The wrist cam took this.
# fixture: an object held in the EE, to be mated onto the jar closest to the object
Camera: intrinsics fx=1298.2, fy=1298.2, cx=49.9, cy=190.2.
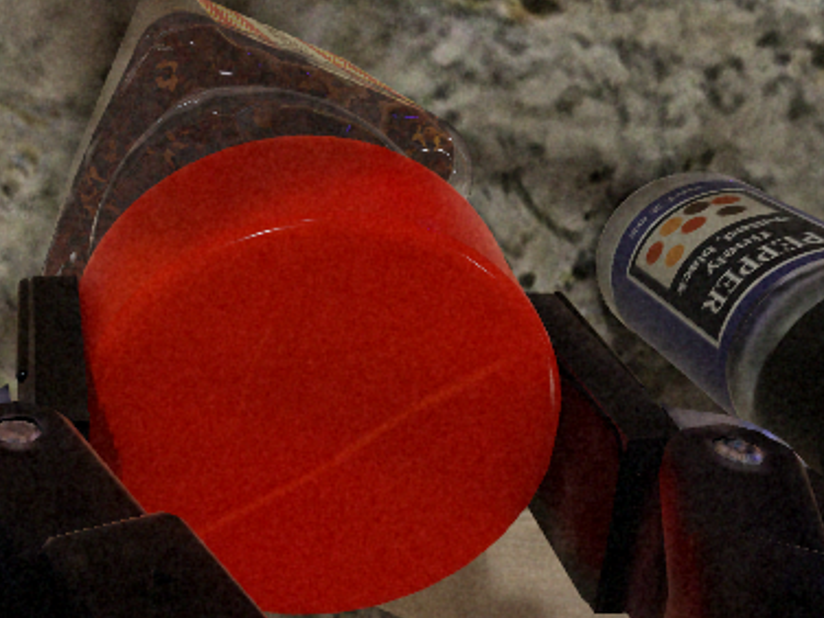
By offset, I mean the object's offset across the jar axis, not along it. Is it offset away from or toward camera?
Away
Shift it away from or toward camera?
Toward
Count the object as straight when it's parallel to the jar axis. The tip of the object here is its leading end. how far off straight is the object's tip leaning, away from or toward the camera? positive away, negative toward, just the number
-14°
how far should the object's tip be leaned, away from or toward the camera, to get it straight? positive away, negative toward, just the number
+14°
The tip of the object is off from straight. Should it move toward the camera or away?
away
